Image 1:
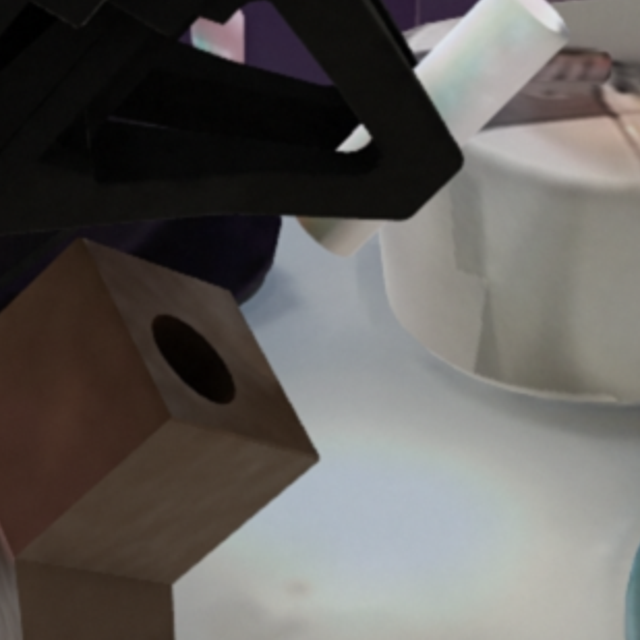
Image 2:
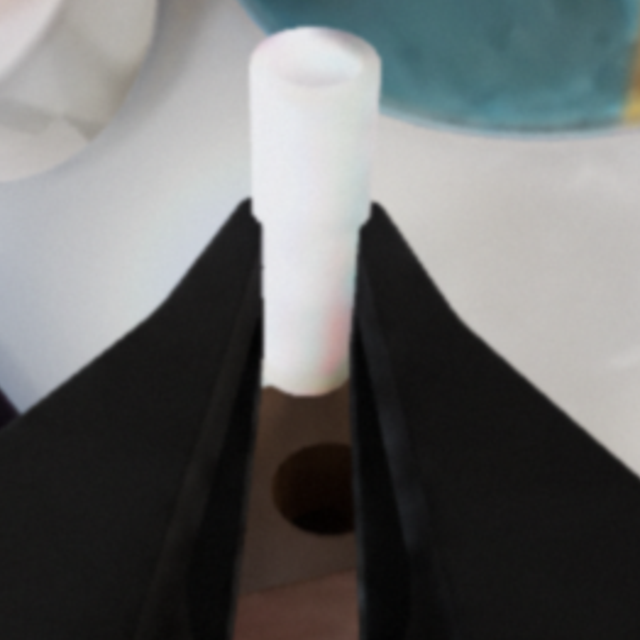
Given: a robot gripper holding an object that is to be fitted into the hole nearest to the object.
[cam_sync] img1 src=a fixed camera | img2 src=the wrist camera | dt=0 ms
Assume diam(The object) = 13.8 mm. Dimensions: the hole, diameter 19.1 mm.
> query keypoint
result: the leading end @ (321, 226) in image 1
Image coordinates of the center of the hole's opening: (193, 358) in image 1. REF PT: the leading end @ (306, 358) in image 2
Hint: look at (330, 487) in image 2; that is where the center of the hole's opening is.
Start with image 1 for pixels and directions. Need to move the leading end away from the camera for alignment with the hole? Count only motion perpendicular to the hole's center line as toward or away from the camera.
No

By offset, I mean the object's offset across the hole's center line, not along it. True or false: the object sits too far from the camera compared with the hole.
True

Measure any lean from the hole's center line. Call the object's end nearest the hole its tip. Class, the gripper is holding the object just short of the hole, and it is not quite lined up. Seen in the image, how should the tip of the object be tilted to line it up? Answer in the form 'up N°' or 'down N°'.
up 3°

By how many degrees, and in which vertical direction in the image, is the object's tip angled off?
3° down

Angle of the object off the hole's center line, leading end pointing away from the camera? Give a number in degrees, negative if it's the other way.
4

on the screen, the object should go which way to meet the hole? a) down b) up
a
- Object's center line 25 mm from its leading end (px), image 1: (425, 120)
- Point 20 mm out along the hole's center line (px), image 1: (277, 283)
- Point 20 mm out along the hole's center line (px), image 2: (331, 411)
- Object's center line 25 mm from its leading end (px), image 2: (310, 231)
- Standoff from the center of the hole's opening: 31 mm
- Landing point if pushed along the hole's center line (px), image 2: (307, 486)
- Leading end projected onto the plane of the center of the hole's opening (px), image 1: (191, 345)
